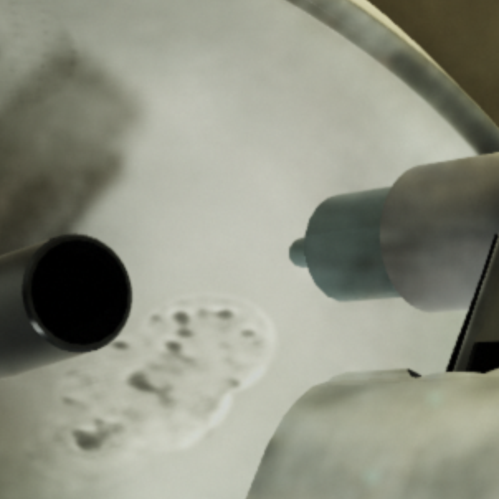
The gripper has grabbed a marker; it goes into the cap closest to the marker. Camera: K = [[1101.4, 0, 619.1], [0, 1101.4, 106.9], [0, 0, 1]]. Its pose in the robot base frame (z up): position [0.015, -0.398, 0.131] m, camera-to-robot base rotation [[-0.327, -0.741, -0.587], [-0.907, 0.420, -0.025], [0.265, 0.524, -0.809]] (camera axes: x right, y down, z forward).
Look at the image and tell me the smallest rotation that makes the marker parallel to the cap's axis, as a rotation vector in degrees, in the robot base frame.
[8, 3, 2]
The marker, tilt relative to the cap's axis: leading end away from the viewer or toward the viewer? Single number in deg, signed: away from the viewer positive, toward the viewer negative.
4
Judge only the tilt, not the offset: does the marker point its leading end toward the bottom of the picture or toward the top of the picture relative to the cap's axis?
Up
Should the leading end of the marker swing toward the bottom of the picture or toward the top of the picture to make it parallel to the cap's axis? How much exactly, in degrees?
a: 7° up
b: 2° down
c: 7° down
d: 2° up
c
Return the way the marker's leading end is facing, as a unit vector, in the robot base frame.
[-0.14, 0.82, -0.56]
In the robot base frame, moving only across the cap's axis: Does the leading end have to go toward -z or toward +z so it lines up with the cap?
-z
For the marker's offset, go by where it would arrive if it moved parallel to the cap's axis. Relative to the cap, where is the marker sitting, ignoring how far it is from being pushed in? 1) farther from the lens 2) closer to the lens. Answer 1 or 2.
1
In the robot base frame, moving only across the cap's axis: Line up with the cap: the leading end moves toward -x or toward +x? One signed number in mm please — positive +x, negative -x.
2.7
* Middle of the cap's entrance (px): (81, 291)
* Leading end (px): (293, 253)
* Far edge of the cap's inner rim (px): (125, 277)
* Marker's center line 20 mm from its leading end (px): (463, 233)
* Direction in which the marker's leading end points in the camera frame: [-0.84, 0.15, 0.52]
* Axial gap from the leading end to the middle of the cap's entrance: 28.3 mm
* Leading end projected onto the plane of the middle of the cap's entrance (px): (96, 316)
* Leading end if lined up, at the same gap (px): (277, 225)
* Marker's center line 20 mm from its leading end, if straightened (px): (466, 199)
